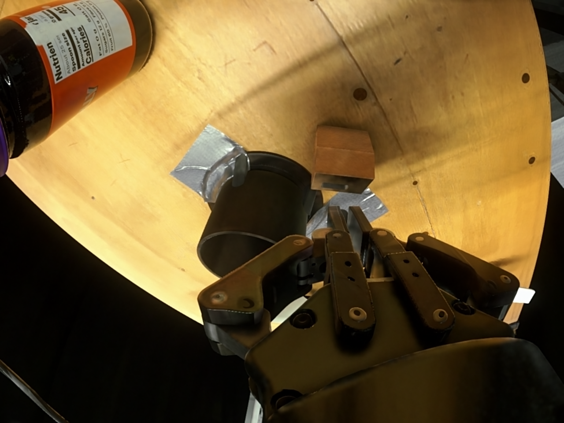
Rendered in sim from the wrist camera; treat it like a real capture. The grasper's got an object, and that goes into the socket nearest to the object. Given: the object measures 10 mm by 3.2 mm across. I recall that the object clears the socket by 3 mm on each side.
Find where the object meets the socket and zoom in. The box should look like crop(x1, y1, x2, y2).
crop(290, 140, 390, 240)
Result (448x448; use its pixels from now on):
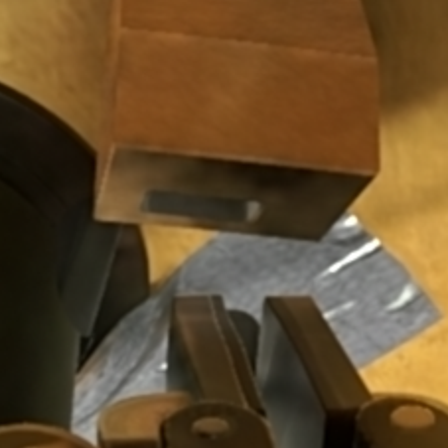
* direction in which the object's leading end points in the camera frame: [0.01, -0.96, 0.27]
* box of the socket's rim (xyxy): [144, 191, 261, 222]
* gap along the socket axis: 14 mm
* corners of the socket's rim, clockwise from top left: (152, 191), (261, 202), (248, 222), (144, 211)
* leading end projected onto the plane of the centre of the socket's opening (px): (232, 221)
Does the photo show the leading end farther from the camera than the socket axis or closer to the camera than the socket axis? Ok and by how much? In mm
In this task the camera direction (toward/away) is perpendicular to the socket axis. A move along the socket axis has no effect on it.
farther, 6 mm
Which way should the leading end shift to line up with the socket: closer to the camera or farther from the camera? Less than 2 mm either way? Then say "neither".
closer
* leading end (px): (228, 311)
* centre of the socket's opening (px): (202, 207)
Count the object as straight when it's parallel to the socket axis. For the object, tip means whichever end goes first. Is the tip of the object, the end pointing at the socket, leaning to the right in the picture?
No
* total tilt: 5°
